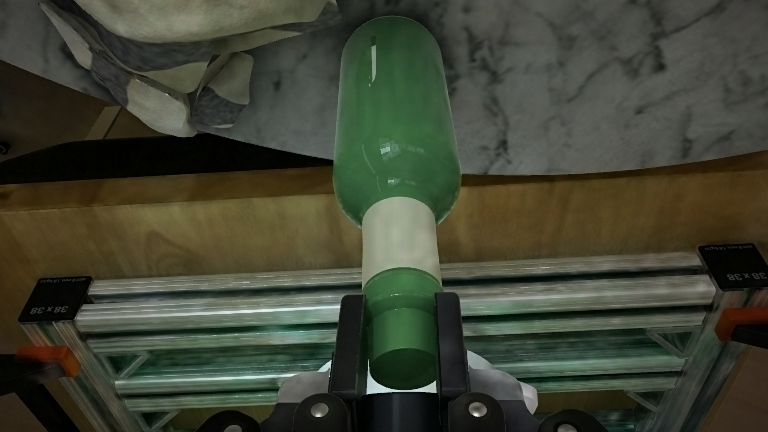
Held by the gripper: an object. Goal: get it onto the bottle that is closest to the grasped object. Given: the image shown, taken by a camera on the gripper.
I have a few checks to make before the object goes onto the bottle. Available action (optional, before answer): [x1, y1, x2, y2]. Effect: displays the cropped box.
[360, 262, 530, 432]
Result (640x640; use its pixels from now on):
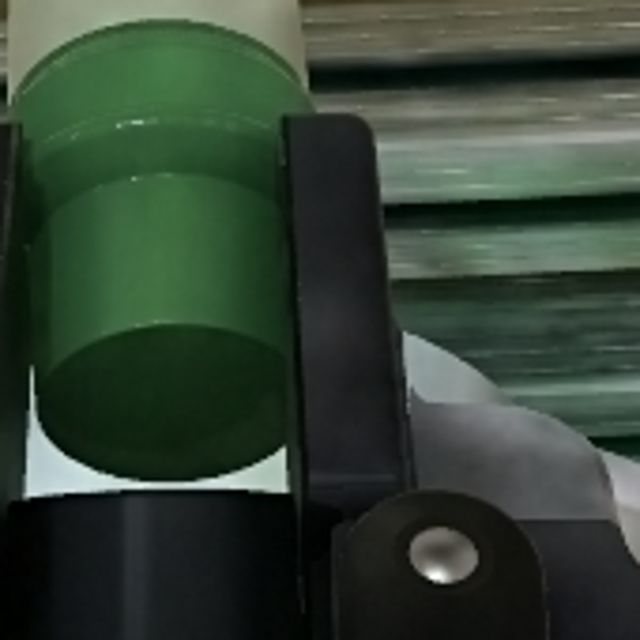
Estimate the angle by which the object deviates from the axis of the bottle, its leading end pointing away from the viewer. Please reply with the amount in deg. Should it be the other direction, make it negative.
-27
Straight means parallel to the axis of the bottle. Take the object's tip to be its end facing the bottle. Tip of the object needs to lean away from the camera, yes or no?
Yes
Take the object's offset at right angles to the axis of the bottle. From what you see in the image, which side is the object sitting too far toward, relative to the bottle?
The left
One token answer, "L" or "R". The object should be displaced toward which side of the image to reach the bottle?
R
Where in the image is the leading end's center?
(155, 504)
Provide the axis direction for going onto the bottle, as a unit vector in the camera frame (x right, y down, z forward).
[-0.02, -0.67, 0.74]
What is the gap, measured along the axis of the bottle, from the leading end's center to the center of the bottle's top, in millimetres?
7.9 mm
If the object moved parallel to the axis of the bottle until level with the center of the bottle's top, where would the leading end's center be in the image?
(151, 408)
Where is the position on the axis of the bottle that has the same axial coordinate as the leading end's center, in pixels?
(178, 503)
